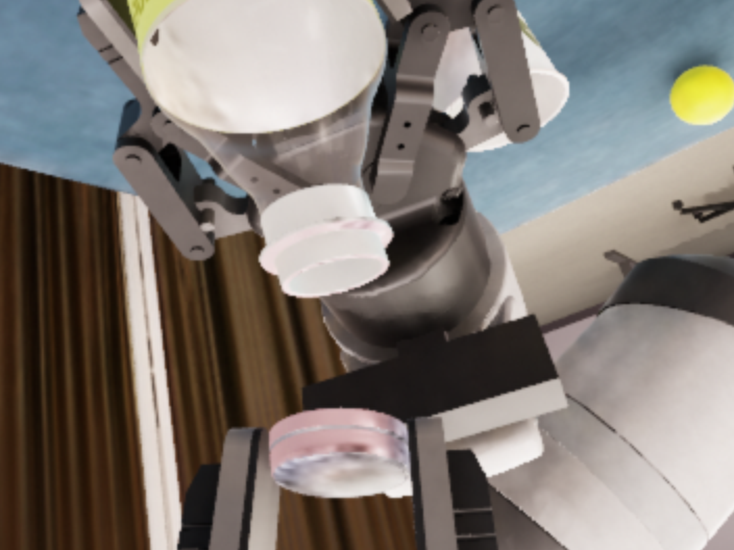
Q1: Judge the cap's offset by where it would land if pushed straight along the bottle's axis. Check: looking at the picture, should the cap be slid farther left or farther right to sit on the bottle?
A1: Farther right
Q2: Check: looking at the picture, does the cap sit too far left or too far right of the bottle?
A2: Too far left
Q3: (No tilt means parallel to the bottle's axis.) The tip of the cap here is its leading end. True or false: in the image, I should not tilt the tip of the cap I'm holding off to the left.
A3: False
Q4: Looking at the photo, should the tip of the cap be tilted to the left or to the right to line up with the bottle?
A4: To the left.
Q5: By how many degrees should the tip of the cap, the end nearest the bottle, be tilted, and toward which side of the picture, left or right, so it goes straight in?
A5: 12° to the left
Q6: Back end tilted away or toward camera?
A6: toward
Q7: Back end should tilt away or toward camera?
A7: away
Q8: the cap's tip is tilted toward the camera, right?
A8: no
